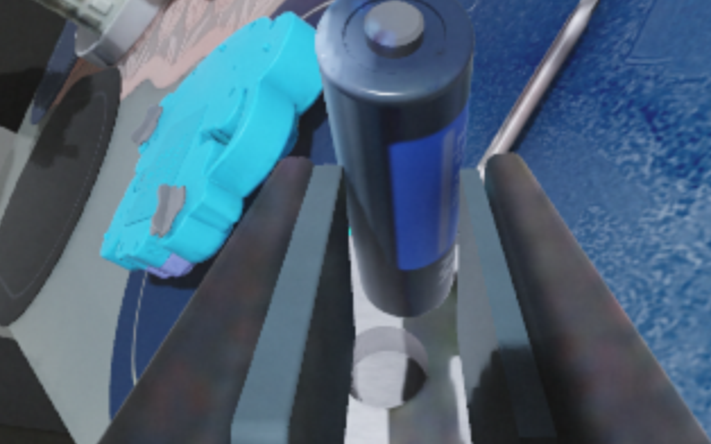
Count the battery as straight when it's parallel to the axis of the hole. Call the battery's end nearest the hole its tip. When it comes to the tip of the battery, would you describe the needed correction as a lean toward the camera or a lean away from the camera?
Toward

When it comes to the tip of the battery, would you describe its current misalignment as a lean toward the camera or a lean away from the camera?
Away

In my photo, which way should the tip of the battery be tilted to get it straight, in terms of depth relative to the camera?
Toward the camera

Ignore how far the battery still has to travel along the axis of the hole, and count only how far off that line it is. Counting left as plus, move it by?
5 mm
